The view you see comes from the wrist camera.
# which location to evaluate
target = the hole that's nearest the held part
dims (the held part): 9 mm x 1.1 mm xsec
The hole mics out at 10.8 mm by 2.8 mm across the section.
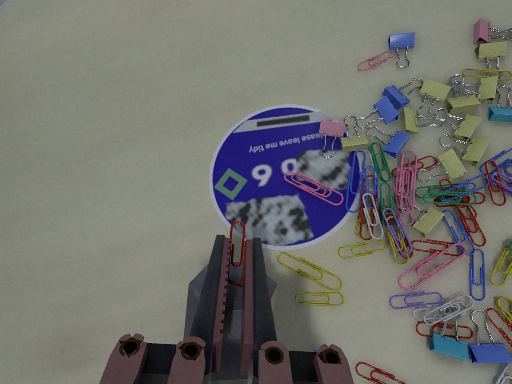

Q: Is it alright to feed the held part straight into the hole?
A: No. Tilt the held part's rear end 4° right and 9° closer to the camera, pivoting on its leading end. Twist it 22° clockwise, as seen from its rear end. Move the held part 6.0 mm farther from the camera. Then slide it straight in.

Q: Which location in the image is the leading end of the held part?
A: (234, 284)

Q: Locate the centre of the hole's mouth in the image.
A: (235, 283)

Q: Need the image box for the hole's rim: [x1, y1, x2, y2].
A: [225, 279, 244, 287]

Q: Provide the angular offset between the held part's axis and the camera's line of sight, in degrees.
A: 64°

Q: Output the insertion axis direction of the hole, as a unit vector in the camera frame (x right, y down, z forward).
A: [-0.15, 0.93, 0.33]

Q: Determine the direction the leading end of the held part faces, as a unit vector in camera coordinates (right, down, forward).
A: [-0.09, 0.98, 0.17]

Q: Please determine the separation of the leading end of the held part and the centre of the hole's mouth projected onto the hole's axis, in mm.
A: 3.5 mm

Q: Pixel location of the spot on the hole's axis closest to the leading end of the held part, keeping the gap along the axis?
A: (235, 277)

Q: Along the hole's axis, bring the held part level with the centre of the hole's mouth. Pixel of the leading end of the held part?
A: (233, 290)
